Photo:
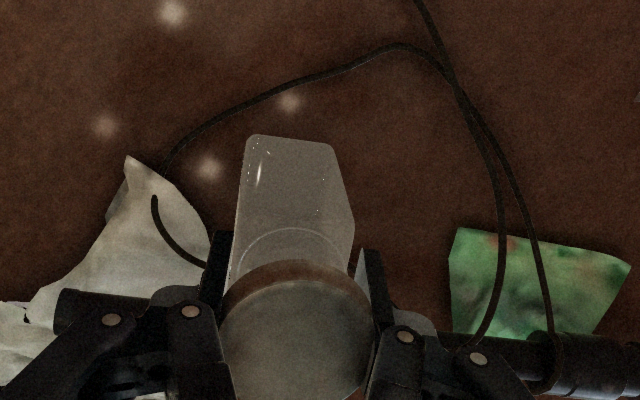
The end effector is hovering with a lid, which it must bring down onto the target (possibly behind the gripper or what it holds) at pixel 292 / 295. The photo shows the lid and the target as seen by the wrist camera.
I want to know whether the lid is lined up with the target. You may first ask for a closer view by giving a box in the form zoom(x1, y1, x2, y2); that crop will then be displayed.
zoom(140, 80, 460, 400)
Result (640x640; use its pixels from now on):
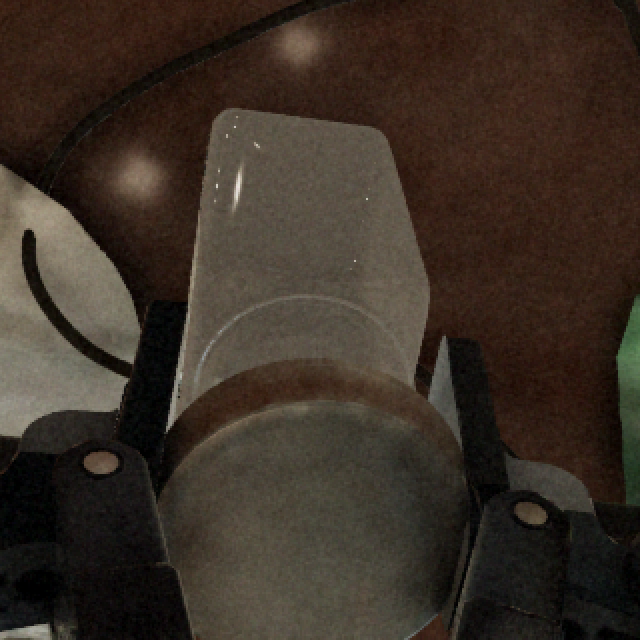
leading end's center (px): [308, 497]
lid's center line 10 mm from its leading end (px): [309, 541]
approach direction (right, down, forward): [-0.05, -0.40, 0.92]
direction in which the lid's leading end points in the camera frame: [-0.06, -0.40, 0.91]
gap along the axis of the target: 0.0296 m
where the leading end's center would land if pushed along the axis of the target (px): [306, 390]
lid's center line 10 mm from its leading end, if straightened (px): [309, 540]

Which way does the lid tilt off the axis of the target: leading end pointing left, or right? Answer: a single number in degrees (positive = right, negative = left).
0

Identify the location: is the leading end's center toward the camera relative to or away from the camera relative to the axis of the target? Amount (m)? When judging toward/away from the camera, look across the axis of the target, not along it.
toward, 0.0077 m

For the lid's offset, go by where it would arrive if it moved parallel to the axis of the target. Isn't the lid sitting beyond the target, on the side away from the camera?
No

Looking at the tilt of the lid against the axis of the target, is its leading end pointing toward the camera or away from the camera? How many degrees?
0°
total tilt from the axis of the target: 0°
